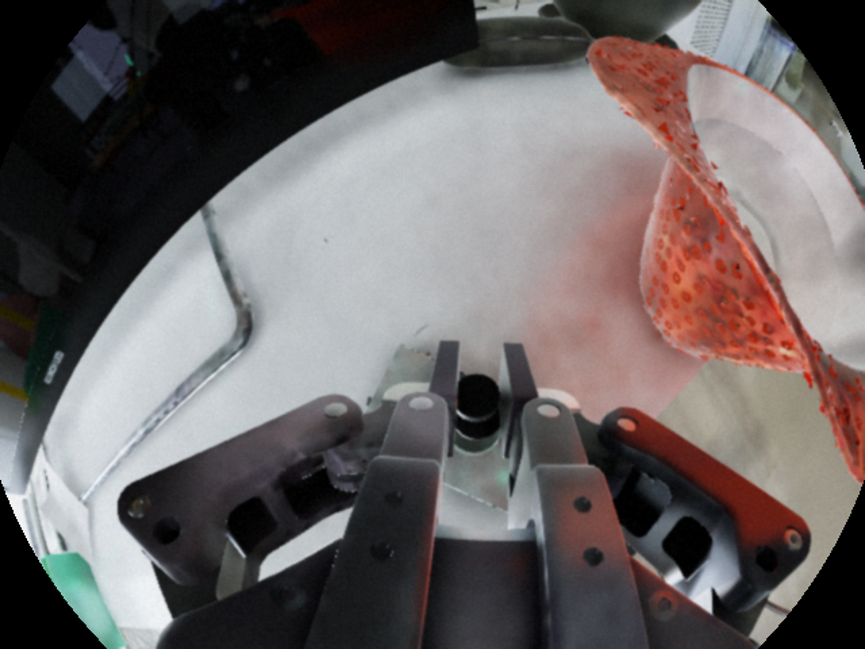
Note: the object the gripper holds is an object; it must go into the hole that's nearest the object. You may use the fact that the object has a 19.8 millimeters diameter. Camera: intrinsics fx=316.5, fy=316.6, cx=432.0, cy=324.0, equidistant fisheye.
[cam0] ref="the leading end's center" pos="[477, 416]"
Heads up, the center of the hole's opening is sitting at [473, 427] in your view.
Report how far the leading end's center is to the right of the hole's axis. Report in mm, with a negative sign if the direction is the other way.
2.0
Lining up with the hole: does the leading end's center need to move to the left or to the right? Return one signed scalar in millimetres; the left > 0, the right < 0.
2.0
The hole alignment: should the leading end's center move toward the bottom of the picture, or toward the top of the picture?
down
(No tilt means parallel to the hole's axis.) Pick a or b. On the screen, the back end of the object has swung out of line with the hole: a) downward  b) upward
b
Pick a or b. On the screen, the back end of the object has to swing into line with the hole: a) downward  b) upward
a
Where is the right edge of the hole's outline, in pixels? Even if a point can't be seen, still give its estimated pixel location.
[502, 426]
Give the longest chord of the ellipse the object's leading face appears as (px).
51 px
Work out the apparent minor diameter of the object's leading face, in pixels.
47 px
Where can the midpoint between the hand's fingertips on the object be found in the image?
[479, 368]
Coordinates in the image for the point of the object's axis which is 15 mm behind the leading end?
[476, 402]
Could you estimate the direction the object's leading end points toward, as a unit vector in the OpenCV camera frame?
[0.15, 0.59, 0.79]
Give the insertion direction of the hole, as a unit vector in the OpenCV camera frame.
[0.17, 0.30, 0.94]
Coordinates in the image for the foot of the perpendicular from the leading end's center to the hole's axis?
[472, 427]
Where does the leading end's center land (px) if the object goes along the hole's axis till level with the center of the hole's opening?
[478, 416]
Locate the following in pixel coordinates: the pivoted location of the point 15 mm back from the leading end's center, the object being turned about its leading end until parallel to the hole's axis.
[476, 416]
